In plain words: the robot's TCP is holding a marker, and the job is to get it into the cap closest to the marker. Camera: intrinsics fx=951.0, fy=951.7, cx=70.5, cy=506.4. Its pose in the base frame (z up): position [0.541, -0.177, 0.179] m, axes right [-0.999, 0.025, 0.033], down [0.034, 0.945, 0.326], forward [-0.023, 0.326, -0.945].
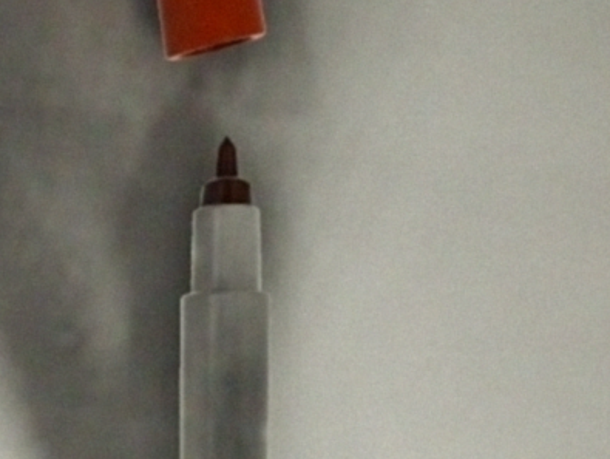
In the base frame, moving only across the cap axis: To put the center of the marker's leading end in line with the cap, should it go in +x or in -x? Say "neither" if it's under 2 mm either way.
neither

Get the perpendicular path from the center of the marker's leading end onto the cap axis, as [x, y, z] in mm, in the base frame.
[-1.0, -0.2, -2.7]

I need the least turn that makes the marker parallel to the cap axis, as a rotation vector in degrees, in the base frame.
[-13, -3, 13]

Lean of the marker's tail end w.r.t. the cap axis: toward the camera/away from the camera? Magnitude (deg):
toward, 15.2 degrees

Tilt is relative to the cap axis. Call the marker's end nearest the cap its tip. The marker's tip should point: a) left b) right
a

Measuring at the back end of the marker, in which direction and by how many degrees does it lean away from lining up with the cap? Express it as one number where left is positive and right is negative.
+9.8°

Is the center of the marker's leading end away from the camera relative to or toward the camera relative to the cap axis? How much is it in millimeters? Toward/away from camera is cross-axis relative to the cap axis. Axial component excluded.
Can't tell exactly from this view: somewhere between 14 mm toward and 0 mm. A closer look or another angle would help.

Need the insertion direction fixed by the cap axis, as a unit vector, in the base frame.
[0.20, -0.98, 0.00]

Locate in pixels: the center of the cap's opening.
(215, 47)

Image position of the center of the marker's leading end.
(226, 135)

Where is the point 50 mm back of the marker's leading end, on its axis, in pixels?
(224, 437)

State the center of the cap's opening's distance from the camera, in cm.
17.4 cm

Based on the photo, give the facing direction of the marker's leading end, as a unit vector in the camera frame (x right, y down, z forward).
[-0.01, -0.99, -0.11]

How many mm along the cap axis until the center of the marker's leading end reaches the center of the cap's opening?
14 mm

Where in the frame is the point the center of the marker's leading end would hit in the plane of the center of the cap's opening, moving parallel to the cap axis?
(212, 47)
